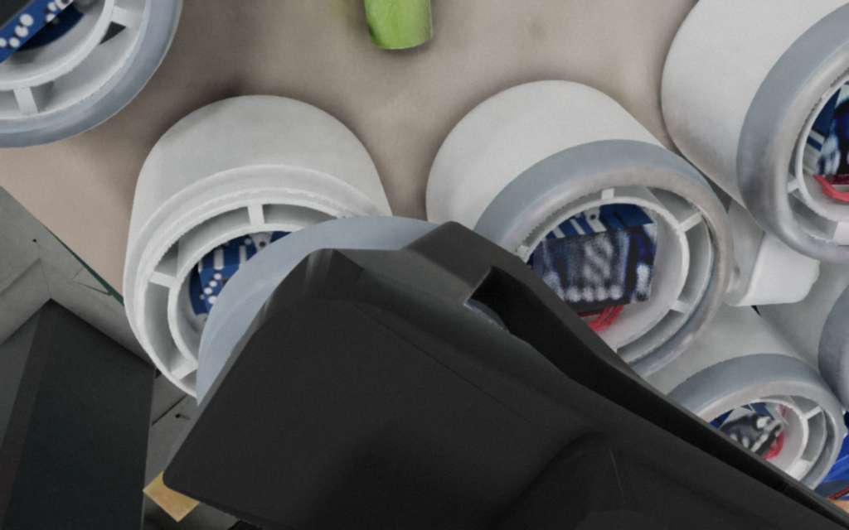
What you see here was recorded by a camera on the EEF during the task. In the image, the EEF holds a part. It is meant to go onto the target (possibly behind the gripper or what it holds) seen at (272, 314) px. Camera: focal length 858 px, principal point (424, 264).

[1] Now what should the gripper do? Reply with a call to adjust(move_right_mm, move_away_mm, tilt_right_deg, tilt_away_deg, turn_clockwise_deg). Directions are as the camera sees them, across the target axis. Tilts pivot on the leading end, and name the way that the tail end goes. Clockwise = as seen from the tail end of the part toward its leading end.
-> adjust(-17.1, 3.9, 11, 2, 0)
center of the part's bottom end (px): (379, 370)
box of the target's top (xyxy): [136, 198, 400, 414]
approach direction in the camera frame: [-0.21, -0.51, 0.83]
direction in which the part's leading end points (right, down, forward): [-0.02, -0.50, 0.86]
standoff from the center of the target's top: 28.7 mm
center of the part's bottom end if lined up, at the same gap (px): (283, 408)
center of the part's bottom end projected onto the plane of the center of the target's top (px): (355, 282)
